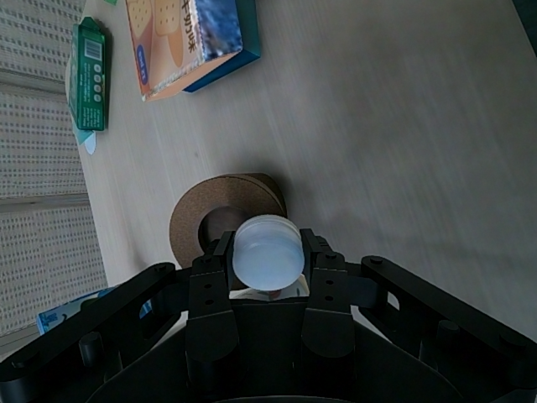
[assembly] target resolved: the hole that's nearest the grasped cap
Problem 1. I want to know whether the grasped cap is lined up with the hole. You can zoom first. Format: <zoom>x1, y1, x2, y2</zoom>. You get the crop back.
<zoom>150, 90, 390, 330</zoom>
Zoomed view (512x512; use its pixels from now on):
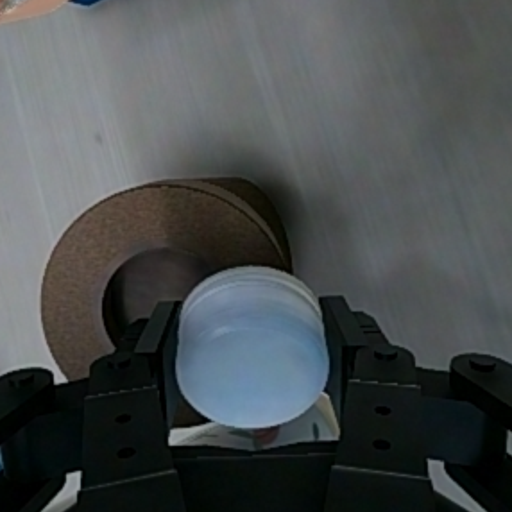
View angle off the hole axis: 19°
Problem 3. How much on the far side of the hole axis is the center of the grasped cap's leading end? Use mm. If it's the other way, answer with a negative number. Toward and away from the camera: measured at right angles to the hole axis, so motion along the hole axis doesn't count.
-10
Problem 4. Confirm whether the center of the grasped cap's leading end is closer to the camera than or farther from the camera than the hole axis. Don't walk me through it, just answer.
Closer
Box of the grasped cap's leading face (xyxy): [179, 265, 322, 380]
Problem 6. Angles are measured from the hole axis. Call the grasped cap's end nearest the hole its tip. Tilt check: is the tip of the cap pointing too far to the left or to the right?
left
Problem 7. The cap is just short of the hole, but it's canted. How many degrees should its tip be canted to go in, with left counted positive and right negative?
-6°
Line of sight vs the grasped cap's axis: 38°
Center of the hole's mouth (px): [167, 311]
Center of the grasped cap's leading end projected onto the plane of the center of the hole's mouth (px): [250, 302]
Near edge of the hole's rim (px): [182, 249]
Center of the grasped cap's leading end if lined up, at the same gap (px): [154, 336]
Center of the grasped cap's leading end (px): [251, 326]
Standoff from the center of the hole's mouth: 25 mm
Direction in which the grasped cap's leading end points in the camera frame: [-0.03, -0.48, 0.88]
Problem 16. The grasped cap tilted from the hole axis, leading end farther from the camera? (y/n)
No
